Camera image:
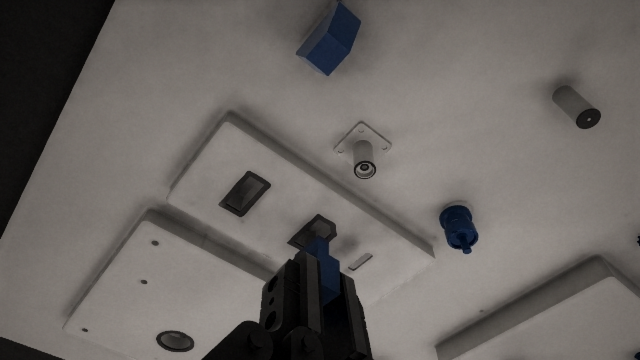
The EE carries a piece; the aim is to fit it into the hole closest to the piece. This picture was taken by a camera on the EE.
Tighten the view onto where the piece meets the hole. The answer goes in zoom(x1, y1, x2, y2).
zoom(260, 190, 360, 290)
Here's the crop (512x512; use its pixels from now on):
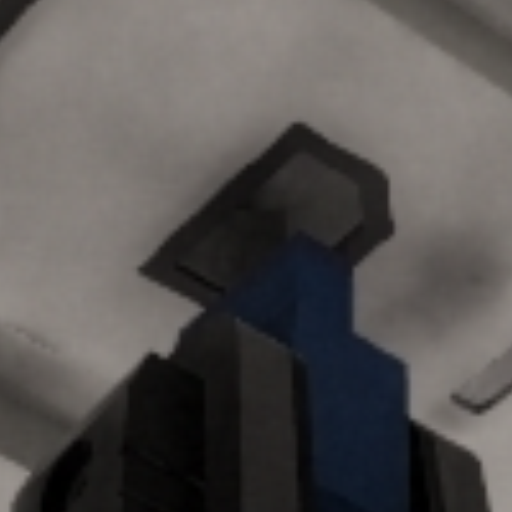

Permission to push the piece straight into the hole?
Yes. It's lined up and straight, so push it straight in.

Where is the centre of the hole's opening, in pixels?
(278, 237)

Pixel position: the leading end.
(272, 302)

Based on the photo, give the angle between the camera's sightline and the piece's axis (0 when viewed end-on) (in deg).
48°

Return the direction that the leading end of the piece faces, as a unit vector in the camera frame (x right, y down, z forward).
[0.02, -0.62, 0.79]

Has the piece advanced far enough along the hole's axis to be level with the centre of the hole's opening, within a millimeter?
No

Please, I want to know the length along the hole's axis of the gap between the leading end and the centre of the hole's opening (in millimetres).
8.1 mm

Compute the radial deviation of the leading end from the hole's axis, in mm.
0.3 mm
